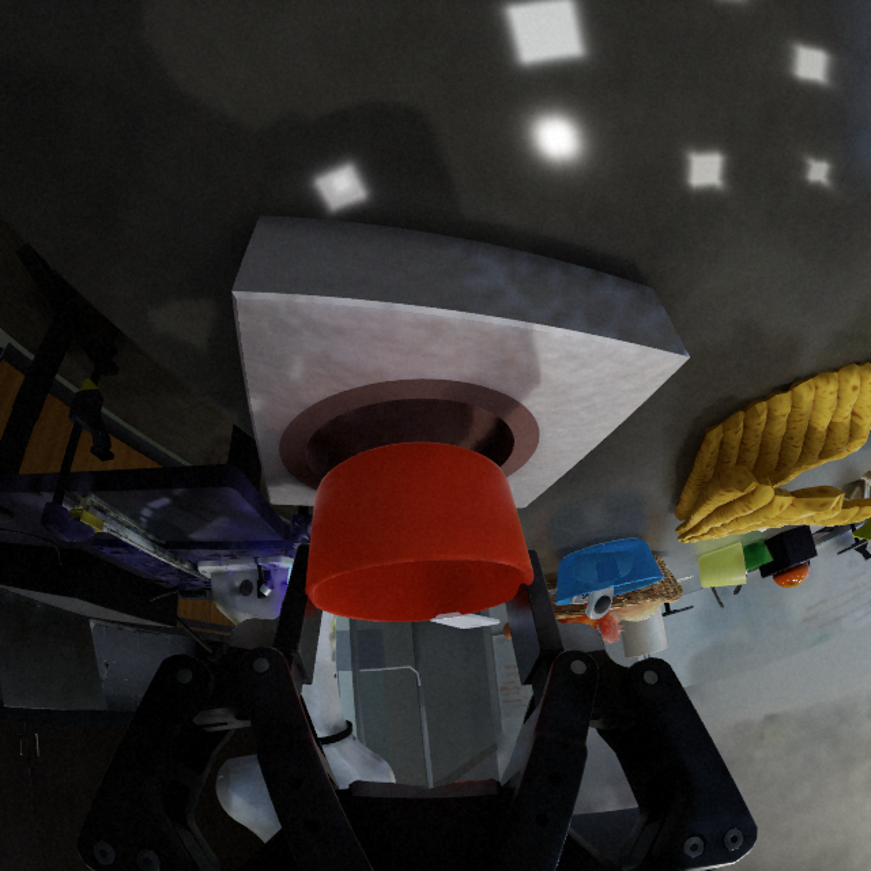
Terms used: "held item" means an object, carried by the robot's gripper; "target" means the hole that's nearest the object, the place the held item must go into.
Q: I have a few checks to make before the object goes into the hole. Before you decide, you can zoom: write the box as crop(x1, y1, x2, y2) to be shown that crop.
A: crop(260, 300, 650, 690)
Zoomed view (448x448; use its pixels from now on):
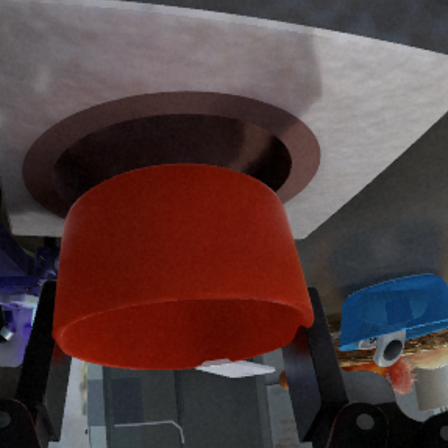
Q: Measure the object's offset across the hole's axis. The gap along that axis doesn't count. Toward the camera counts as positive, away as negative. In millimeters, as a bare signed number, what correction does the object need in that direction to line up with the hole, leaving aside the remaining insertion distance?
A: 7.8
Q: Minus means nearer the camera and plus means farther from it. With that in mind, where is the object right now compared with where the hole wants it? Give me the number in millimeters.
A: +7.8 mm
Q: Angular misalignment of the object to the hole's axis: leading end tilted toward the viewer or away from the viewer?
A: away
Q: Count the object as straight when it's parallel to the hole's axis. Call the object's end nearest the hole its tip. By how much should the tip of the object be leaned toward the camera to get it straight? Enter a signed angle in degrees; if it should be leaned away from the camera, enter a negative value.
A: 8°
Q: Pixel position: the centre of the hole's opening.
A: (172, 182)
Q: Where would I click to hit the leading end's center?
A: (174, 221)
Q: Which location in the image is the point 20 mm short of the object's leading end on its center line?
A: (180, 290)
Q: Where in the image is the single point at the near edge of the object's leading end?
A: (169, 159)
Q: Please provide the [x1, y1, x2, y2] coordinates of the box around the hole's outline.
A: [52, 113, 290, 226]
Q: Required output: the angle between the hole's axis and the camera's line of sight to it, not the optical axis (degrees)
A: 63
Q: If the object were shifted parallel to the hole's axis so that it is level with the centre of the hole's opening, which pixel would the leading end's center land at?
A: (172, 195)
